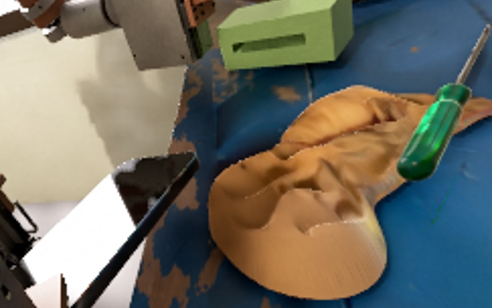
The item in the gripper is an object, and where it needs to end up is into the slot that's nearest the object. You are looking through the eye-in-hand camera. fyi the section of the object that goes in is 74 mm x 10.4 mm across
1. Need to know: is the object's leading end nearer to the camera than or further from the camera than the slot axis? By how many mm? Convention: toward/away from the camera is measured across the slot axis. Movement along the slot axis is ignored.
0 mm

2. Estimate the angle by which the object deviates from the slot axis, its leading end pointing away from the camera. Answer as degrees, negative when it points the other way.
15.1

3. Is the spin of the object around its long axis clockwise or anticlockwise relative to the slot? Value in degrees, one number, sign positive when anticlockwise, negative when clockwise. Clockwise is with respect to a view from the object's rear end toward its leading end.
5.8
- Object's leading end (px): [162, 160]
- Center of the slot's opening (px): [266, 44]
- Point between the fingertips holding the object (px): [50, 302]
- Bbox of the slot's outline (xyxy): [231, 33, 306, 53]
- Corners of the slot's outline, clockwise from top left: [231, 44], [304, 33], [306, 44], [234, 53]
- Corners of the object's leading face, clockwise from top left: [129, 159], [194, 150], [198, 162], [134, 169]
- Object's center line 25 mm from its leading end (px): [146, 177]

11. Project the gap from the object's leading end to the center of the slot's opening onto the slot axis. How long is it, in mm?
Hard to tell from this far: probably 144 to 187 mm. A closer look would help.
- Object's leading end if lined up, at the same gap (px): [161, 160]
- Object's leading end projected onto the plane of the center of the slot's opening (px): [266, 44]
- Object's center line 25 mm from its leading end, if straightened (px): [143, 181]
